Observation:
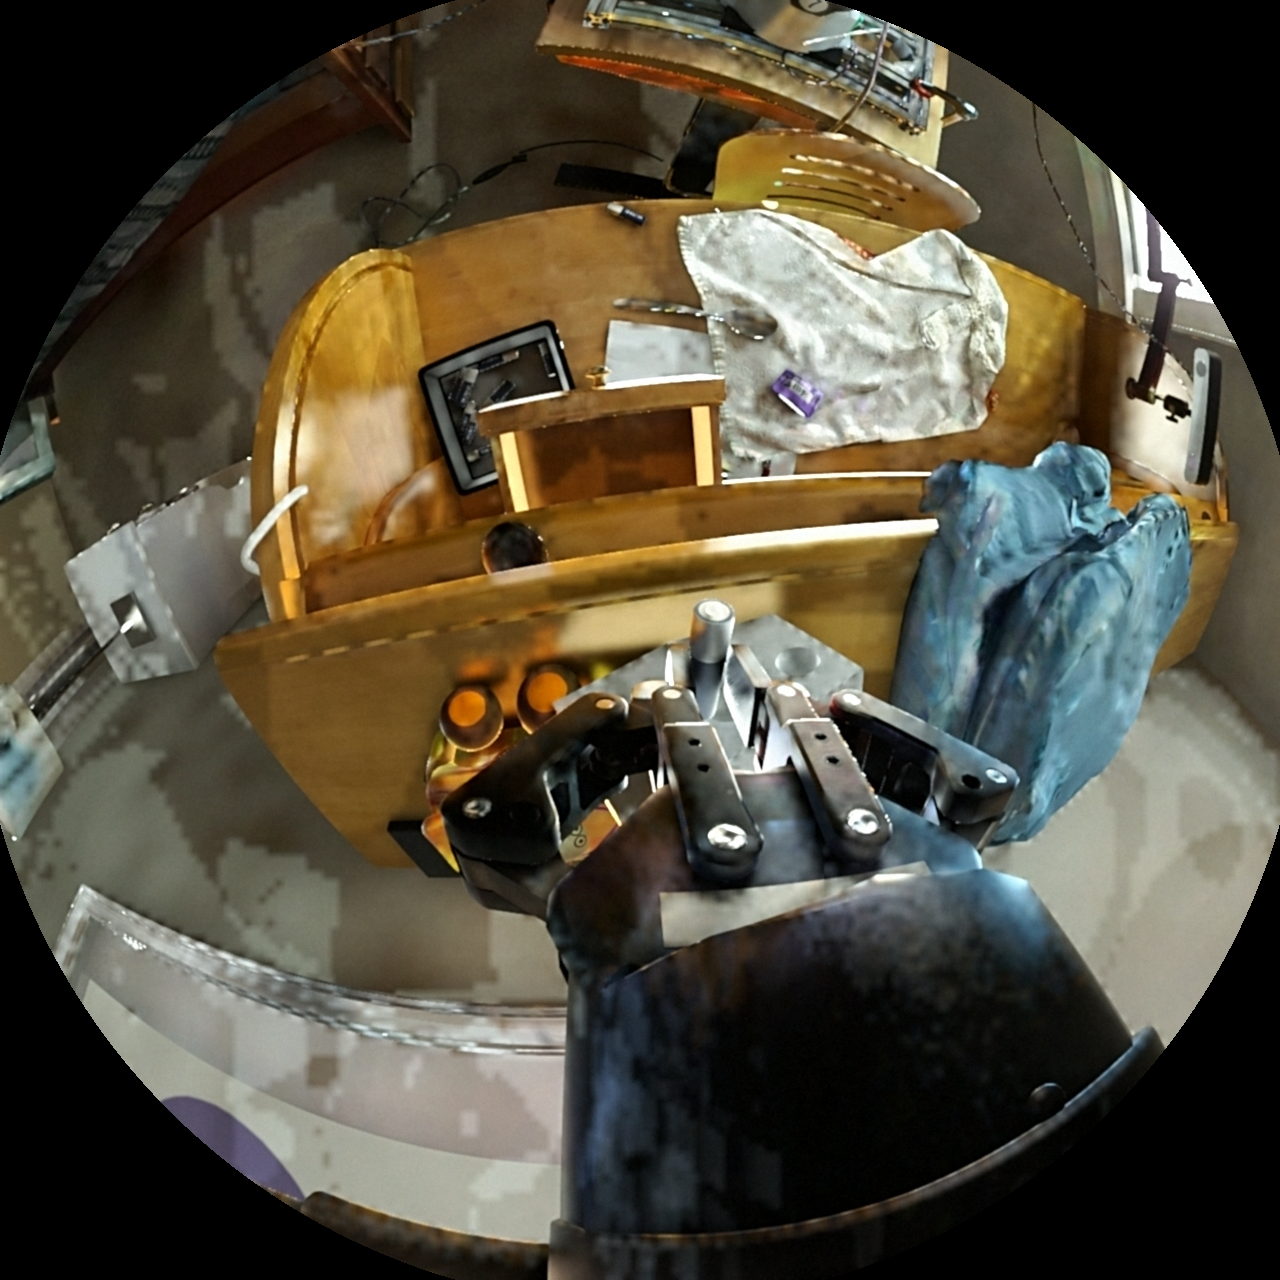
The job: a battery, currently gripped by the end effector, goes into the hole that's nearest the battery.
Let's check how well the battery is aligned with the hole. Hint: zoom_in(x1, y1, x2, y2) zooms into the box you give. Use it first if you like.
zoom_in(590, 610, 780, 800)
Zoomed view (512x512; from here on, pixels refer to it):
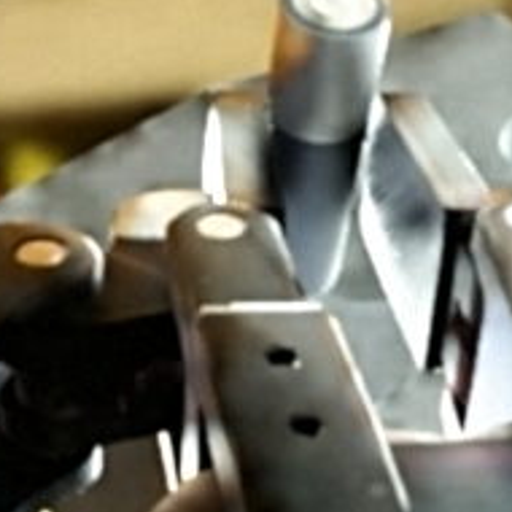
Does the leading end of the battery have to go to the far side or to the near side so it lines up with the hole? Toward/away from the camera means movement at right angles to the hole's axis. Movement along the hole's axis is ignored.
Far side
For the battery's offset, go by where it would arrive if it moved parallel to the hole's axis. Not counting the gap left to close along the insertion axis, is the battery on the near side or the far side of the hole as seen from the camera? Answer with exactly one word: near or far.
near
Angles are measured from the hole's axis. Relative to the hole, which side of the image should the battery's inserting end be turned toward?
Right
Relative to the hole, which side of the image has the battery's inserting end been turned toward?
Left
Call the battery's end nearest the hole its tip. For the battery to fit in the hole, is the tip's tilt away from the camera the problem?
Yes
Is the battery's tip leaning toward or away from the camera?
It's leaning away from the camera.
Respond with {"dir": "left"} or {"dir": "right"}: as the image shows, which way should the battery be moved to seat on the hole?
{"dir": "right"}
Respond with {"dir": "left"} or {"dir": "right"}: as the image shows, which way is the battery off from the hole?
{"dir": "left"}
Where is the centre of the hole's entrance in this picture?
(371, 254)
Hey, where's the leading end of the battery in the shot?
(290, 265)
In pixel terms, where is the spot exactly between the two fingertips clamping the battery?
(307, 159)
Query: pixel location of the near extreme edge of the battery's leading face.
(295, 302)
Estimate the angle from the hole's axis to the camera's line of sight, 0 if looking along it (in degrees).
46
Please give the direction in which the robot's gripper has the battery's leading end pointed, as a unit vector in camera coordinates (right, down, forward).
[-0.02, 0.76, 0.65]
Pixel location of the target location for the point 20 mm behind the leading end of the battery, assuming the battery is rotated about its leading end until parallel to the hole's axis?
(266, 165)
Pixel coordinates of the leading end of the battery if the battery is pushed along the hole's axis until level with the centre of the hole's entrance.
(295, 285)
